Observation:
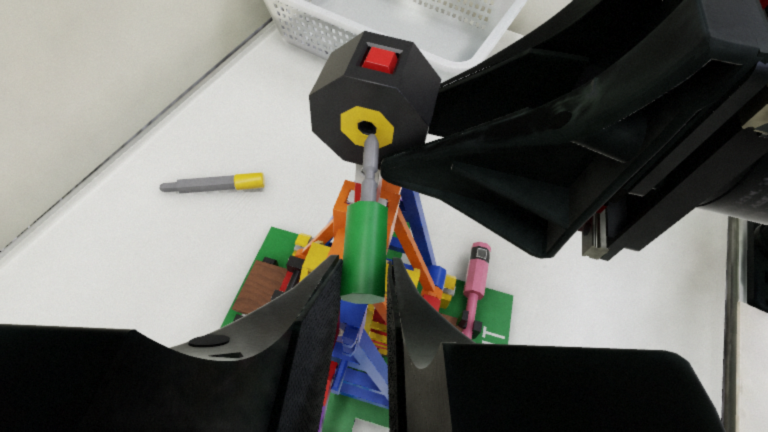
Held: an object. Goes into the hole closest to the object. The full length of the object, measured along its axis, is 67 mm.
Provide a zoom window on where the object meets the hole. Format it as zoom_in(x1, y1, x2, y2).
zoom_in(300, 120, 400, 220)
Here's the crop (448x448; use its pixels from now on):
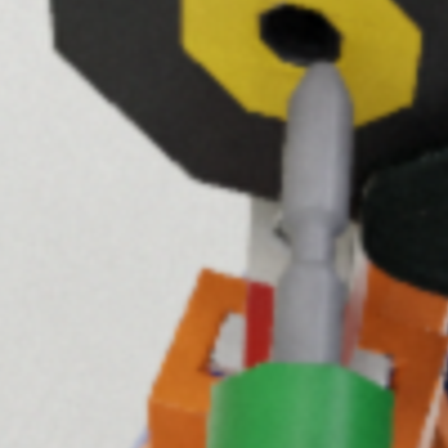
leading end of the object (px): (323, 68)
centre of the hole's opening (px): (299, 39)
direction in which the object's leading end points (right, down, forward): [0.04, -0.91, 0.41]
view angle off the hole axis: 48 degrees
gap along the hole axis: 1.4 mm
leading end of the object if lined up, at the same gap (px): (295, 50)
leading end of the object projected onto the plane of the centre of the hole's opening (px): (327, 57)
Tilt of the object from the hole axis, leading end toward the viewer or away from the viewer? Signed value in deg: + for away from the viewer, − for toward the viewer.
-6
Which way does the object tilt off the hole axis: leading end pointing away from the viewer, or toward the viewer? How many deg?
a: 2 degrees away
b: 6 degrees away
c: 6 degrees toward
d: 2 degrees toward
c
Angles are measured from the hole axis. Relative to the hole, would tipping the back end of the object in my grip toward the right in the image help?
No
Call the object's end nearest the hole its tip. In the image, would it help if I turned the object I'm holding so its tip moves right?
Yes
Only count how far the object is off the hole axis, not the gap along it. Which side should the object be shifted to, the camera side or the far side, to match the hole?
The camera side, 0.9 mm.
